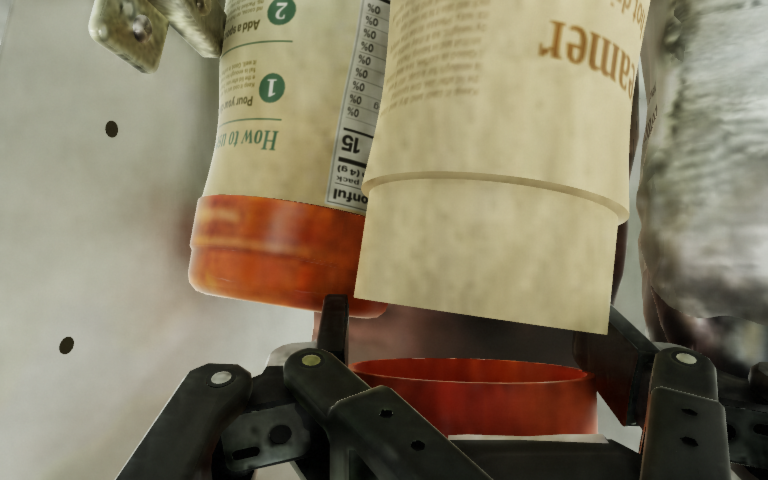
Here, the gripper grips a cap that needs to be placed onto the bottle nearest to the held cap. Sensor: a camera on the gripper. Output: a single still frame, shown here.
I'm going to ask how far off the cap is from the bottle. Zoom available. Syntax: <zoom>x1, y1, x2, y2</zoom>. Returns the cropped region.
<zoom>230, 50, 660, 480</zoom>
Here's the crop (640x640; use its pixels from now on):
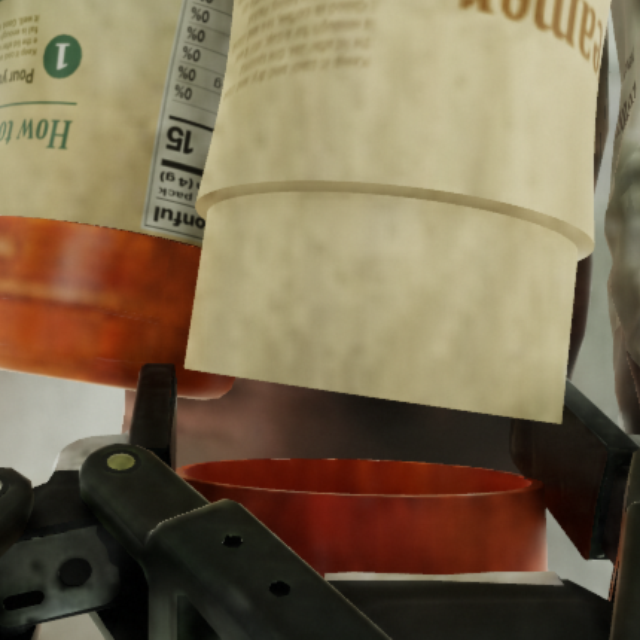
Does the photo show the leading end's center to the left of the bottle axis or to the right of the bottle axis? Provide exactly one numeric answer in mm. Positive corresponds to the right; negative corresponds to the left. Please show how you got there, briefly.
Leading end at [351, 472], bottle at [366, 395]
Gap along the axis ≈ 16.2 mm
Pushed straight on, it lands at [360, 394]
Its miss has a component of 5.2 px to the left
Scale that way ≈ 5.14 px/mm
Offset = 5.2 / 5.14 = 1.0 mm
Answer: -1.0
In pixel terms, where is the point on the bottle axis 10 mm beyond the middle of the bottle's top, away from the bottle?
[359, 449]
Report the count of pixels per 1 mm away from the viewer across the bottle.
0.0
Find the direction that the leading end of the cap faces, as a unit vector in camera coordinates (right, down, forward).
[0.02, -0.99, 0.14]
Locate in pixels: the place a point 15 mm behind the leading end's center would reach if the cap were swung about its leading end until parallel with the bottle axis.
[342, 546]
